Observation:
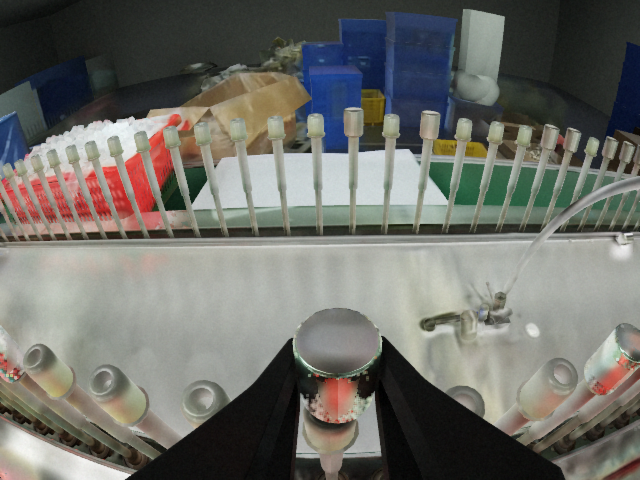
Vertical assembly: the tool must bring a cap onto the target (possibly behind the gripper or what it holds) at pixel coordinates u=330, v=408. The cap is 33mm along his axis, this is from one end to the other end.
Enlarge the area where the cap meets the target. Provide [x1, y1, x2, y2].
[250, 310, 400, 460]
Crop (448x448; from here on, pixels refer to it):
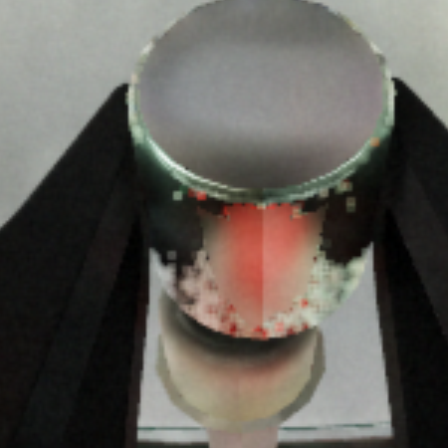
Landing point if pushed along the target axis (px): [260, 258]
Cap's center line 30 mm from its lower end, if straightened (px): [264, 118]
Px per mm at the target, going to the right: 8.3
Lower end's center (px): [260, 242]
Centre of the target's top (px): [239, 292]
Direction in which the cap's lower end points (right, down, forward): [0.04, 0.81, 0.58]
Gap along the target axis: 5 mm
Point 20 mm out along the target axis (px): [238, 227]
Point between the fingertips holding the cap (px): [259, 122]
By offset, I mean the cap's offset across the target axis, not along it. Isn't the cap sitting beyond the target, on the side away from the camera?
Yes
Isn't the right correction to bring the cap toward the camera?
Yes
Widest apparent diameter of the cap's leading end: 214 px
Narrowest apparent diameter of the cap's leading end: 182 px
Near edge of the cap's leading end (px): [260, 338]
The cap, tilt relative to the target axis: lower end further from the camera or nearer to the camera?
Nearer
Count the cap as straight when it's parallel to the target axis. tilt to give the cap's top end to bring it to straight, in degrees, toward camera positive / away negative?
+4°
